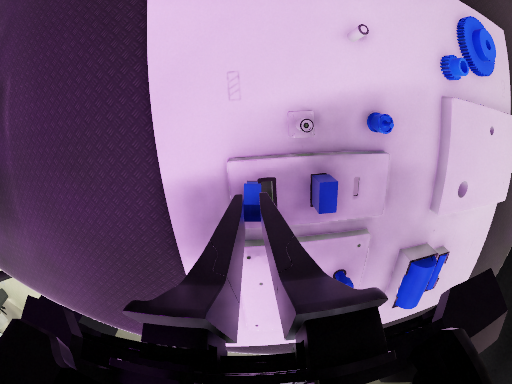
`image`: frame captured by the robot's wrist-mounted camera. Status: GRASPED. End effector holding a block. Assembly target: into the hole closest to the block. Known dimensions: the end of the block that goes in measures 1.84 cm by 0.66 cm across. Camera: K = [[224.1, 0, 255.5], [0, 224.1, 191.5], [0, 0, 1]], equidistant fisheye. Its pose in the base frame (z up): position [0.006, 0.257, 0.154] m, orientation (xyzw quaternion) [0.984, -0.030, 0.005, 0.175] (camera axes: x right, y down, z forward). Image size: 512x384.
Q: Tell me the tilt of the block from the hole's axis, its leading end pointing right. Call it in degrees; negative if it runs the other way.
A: 0.0
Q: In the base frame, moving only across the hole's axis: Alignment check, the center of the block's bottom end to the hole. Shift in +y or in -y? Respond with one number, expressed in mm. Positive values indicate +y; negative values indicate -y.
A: -5.2
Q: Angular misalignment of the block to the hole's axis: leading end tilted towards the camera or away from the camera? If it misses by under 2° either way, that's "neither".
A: neither
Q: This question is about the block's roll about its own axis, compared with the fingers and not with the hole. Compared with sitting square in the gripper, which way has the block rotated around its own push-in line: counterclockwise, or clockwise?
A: It has rotated clockwise, by 5.4 degrees.
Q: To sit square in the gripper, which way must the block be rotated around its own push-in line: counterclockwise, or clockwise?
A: It must be rotated counterclockwise, by 5.4 degrees.
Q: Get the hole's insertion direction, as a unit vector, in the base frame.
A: [0.00, 0.00, -1.00]
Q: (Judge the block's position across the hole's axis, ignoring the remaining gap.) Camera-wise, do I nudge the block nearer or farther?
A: farther
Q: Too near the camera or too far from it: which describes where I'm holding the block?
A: Too near the camera.
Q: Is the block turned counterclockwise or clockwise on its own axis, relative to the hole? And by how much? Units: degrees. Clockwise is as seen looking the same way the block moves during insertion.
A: 5.1° clockwise
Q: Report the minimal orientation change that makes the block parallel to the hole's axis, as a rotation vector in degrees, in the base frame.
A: [0, 0, 0]
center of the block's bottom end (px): [252, 194]
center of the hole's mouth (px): [267, 195]
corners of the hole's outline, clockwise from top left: [261, 181], [272, 180], [273, 207], [262, 208]
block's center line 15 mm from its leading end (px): [252, 204]
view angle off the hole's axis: 21.4°
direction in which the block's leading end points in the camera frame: [-0.02, -0.35, 0.94]
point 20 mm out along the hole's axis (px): [269, 207]
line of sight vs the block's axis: 21.0°
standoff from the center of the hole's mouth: 11.5 mm
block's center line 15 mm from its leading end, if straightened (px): [252, 204]
